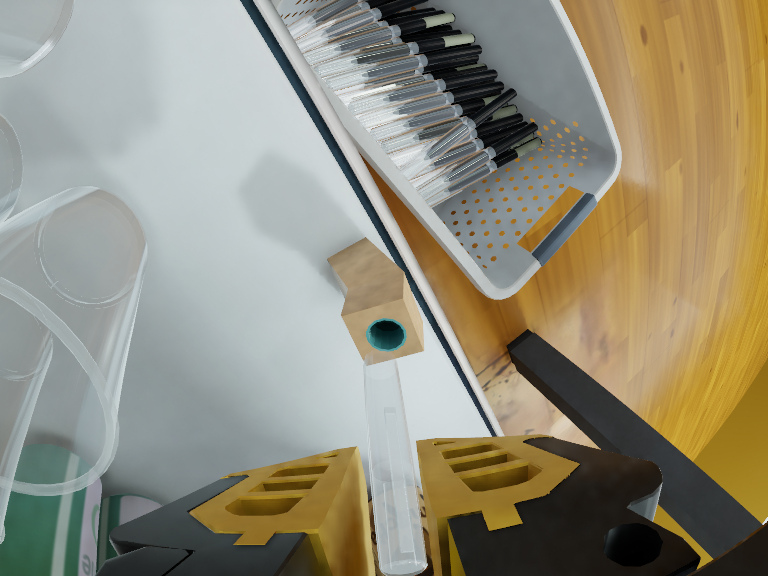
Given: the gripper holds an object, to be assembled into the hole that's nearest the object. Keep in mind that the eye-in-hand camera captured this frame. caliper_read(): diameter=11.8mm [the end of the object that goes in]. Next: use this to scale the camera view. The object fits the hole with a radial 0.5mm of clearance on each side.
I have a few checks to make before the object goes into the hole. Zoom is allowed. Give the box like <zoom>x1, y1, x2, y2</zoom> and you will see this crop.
<zoom>290, 270, 480, 460</zoom>
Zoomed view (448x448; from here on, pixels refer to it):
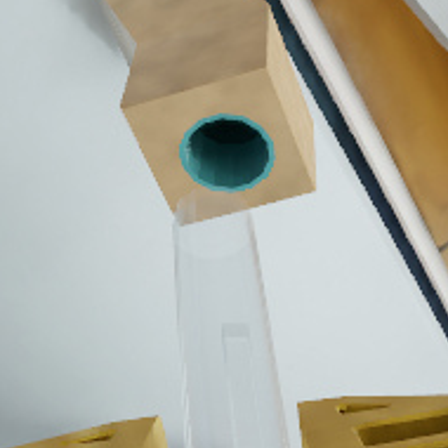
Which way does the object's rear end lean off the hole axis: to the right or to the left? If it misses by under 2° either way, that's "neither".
right
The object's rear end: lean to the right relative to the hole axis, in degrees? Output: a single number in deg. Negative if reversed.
8
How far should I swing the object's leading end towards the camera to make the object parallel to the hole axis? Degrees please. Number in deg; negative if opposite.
-1
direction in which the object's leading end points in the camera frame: [-0.08, -0.48, 0.87]
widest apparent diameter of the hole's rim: 84 px
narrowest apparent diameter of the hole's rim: 68 px
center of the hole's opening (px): [227, 154]
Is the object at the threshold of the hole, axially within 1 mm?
no
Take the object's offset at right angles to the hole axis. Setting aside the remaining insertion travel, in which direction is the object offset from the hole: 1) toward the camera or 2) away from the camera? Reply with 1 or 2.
2
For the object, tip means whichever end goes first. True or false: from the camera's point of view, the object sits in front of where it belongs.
False
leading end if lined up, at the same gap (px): [223, 193]
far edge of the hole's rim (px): [223, 187]
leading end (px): [211, 214]
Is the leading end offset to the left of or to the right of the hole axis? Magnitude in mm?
left, 1 mm
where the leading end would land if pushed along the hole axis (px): [215, 175]
